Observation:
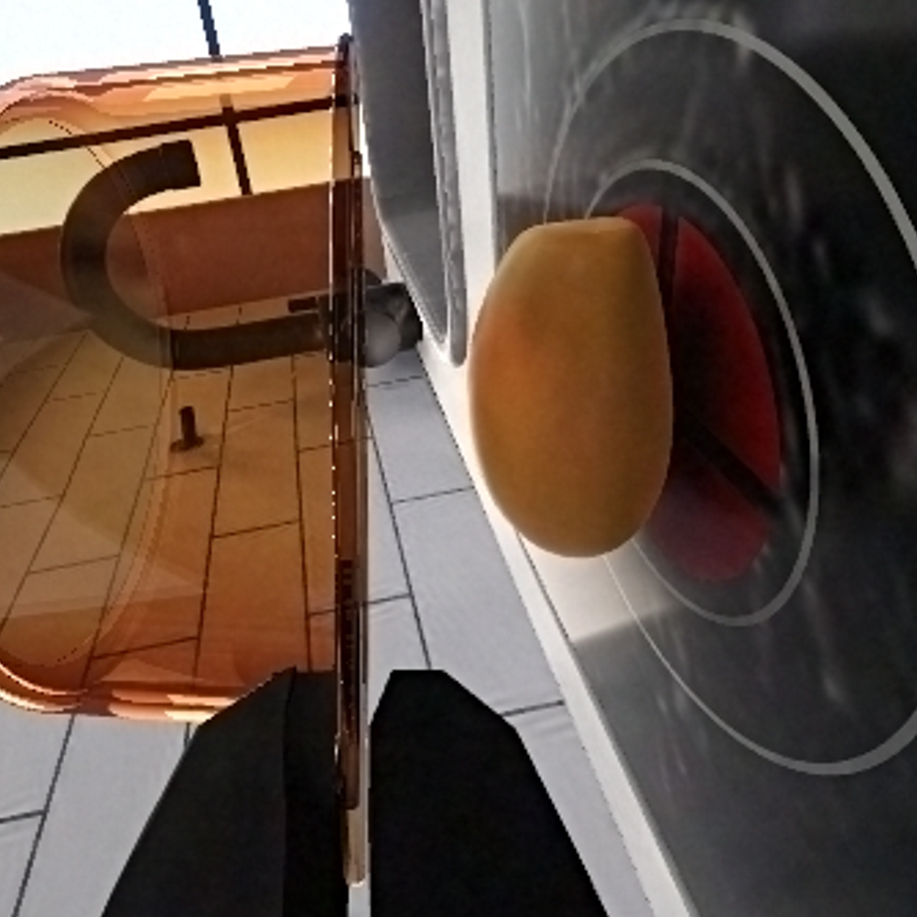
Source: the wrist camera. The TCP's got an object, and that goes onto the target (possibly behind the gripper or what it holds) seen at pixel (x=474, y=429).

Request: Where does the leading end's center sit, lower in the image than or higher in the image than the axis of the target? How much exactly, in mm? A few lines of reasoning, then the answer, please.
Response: Leading end at (363, 384), target at (474, 429)
Gap along the axis ≈ 13.5 mm
Pushed straight on, it lands at (460, 367)
Its miss has a component of 63.6 px toward the top of the picture
Scale that way ≈ 7.39 px/mm
Offset = 63.6 / 7.39 = 8.6 mm
So: higher, 8.6 mm
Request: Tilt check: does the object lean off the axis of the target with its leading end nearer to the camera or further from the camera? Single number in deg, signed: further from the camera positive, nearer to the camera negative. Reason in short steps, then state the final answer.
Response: If it were straight, the object would be seen about 88° from end-on
It's seen about 91° from end-on
Its back end leans 91 - 88 = 3° further from the camera, so its leading end points nearer to the camera
So: -3
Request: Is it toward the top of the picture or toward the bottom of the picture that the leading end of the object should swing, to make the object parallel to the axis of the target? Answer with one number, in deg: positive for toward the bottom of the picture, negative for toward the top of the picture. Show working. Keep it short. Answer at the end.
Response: Leading end at (363, 384)
30 mm back along its center line: (141, 388)
If it were straight, that would be at (141, 424)
The difference has a component of 36.1 px toward the top of the picture
At about 7.44 px/mm, that's 36.1 / 7.44 = 4.9 mm
Its back end leans asin(4.9 / 30) = 9° that way, so its leading end points toward the bottom of the picture
So: -9
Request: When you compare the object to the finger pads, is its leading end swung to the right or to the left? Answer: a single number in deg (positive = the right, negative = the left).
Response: +90
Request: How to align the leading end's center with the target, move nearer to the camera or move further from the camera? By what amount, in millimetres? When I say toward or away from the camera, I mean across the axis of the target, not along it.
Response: nearer, 1.2 mm
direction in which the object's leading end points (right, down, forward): [1.00, -0.02, 0.01]
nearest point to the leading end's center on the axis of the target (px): (375, 448)
